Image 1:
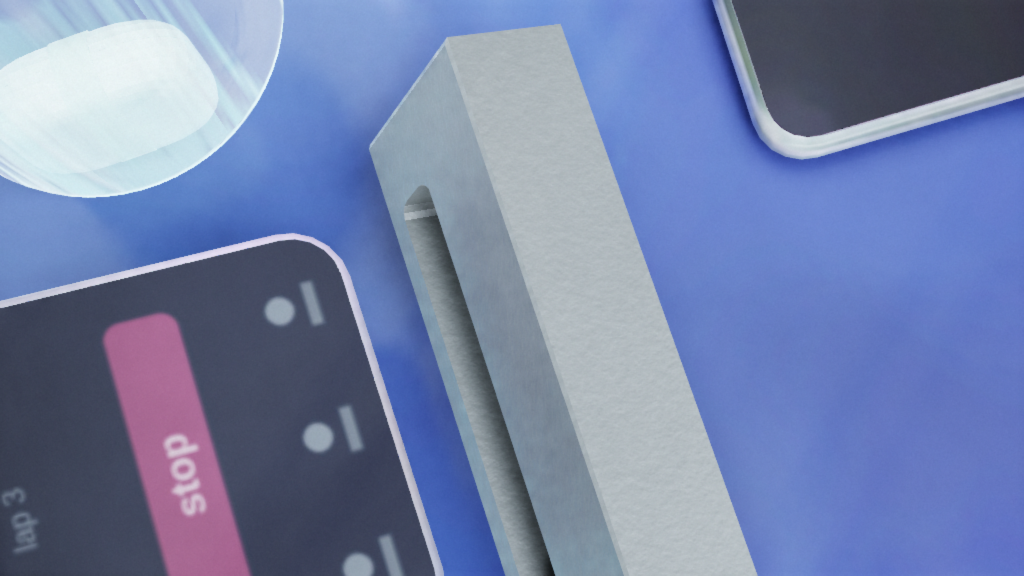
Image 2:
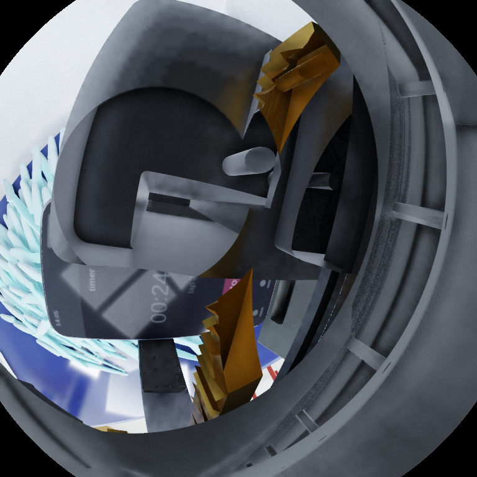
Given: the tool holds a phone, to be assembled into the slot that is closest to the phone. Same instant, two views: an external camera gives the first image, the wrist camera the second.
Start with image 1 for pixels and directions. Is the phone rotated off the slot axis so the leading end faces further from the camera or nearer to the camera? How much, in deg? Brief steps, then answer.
If it were straight, the phone would be seen about 68° from end-on
It's seen about 78° from end-on
Its rear end leans 78 - 68 = 10° further from the camera, so its leading end points nearer to the camera
Final answer: nearer, 10°
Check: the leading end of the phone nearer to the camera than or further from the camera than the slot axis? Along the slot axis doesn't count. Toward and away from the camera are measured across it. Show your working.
Image 1: leading end at (393, 422), slot at (478, 396)
Image 2: leading end at (273, 280), slot at (288, 279)
Let g be the gap along the axis, d the offset away from image 1's camera, and s the offset downward in image 1
s ≈ 1.1 mm
In image 1 it looks 16.0 mm out along the axis: 0.9 g + 0.43 d = 16.0
In image 2 it looks -1.4 mm across the axis (down is positive): -0.65 d + 0.76 s = -1.4
Solving: g = 16.1 mm, d = 3.4 mm
Final answer: further
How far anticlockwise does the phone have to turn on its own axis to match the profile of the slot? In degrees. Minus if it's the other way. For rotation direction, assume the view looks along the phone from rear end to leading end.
0
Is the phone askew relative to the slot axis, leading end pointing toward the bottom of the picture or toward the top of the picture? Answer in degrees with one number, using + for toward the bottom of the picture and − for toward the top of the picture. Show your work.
Leading end at (393, 422)
50 mm back along its center line: (119, 498)
If it were straight, that would be at (123, 483)
The difference has a component of 14.4 px toward the bottom of the picture
At about 5.9 px/mm, that's 14.4 / 5.9 = 2.4 mm
Its rear end leans asin(2.4 / 50) = 3° that way, so its leading end points toward the top of the picture
Final answer: -3
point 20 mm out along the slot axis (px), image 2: (274, 281)
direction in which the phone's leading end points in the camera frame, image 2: [0.83, 0.10, 0.55]
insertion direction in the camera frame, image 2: [0.71, 0.07, 0.70]
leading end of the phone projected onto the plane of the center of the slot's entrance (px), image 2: (284, 278)
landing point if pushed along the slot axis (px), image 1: (472, 404)
